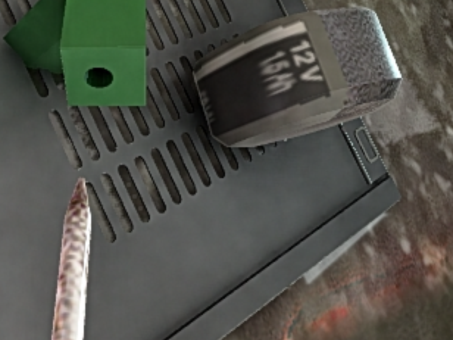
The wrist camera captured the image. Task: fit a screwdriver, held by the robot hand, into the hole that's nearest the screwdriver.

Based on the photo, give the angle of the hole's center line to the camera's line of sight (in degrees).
46
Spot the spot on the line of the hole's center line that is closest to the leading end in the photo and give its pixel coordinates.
[91, 179]
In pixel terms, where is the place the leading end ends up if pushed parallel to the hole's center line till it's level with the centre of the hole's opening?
[89, 78]
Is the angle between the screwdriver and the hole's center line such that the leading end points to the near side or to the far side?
Far side
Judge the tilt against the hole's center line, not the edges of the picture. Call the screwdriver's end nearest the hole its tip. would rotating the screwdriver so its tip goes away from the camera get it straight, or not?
no
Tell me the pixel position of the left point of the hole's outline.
[83, 76]
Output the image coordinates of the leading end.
[81, 179]
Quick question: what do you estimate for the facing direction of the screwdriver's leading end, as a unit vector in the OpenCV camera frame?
[0.08, -0.67, 0.74]
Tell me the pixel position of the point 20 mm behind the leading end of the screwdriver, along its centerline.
[73, 269]
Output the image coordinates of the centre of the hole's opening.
[98, 77]
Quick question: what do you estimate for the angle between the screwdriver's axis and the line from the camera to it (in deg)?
49
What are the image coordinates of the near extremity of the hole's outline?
[99, 67]
